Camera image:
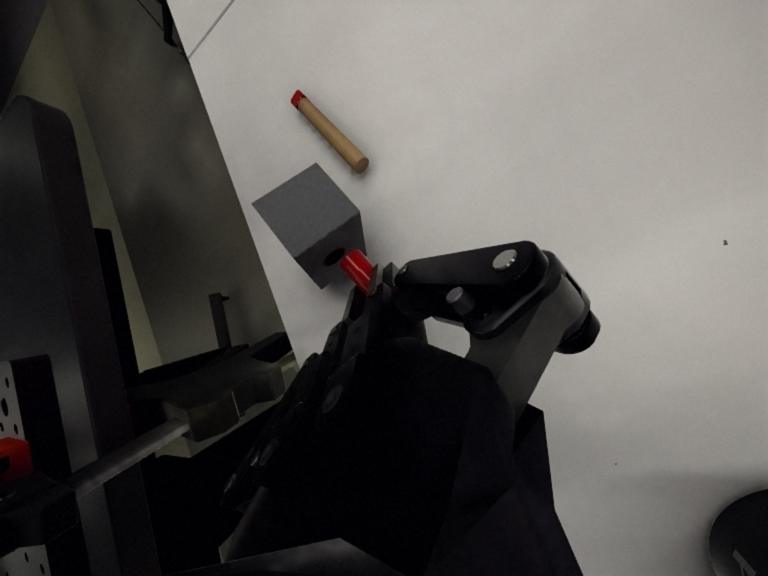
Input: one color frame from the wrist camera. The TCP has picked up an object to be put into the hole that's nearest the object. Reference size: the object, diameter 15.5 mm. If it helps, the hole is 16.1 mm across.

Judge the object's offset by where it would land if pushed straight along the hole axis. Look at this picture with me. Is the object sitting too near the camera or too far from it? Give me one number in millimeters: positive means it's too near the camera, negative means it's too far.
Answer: +2.6 mm
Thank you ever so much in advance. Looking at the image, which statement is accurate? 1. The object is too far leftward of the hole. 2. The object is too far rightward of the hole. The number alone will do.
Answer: 2
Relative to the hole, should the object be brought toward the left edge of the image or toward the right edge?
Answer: It should be brought toward the left edge.
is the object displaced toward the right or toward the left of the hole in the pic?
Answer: toward the right
